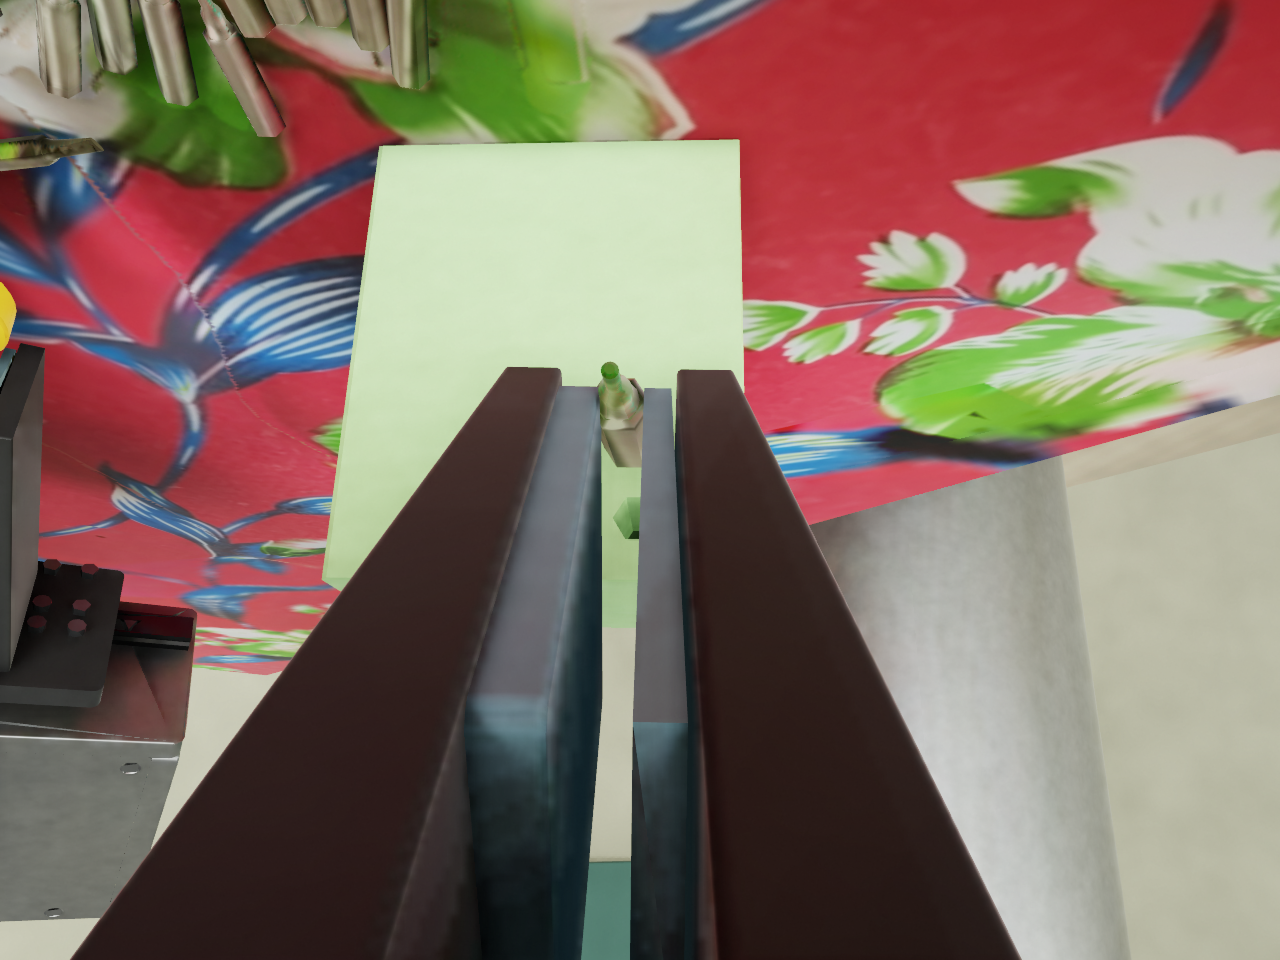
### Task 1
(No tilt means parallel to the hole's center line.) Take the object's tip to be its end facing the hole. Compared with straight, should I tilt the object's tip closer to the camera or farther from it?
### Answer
Closer to the camera.
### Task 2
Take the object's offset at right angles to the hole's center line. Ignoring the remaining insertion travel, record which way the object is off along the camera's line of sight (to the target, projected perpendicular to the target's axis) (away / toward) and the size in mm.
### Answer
Toward, 3 mm
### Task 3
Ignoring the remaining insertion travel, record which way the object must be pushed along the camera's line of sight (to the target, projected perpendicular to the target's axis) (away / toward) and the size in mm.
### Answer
Away, 3 mm
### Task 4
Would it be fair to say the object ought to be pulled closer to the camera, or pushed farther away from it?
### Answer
pushed
